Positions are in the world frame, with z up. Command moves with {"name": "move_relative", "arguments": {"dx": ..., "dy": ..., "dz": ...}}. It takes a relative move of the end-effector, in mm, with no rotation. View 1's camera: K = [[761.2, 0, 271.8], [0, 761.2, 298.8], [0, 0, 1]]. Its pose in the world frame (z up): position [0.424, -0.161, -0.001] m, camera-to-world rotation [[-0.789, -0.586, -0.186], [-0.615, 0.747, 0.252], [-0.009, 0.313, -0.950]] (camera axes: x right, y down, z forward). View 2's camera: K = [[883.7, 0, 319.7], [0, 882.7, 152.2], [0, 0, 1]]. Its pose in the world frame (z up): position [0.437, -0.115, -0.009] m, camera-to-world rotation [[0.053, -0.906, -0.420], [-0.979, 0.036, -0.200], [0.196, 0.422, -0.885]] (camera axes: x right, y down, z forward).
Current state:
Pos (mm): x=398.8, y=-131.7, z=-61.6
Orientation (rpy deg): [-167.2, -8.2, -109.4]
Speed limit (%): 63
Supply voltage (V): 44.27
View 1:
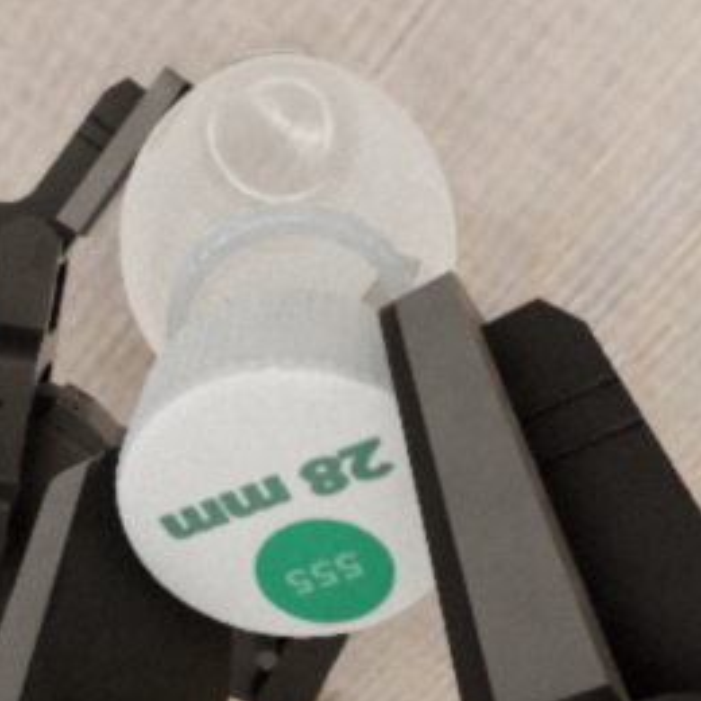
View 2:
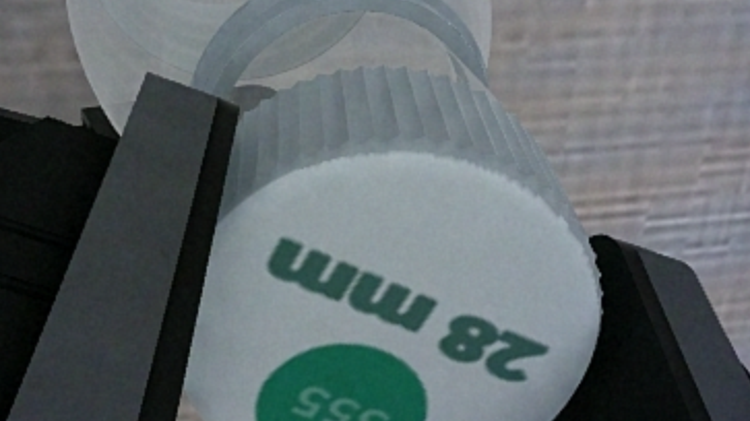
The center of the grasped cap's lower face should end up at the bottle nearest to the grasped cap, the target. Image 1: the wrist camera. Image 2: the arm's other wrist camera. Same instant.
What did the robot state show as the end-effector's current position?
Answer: x=398.8, y=-131.7, z=-61.6
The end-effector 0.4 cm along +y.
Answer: {"name": "move_relative", "arguments": {"dx": 0.0, "dy": 4.0, "dz": 0.0}}
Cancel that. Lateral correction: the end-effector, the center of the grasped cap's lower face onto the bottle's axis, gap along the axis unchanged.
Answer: {"name": "move_relative", "arguments": {"dx": 1.2, "dy": -2.0, "dz": 0.0}}
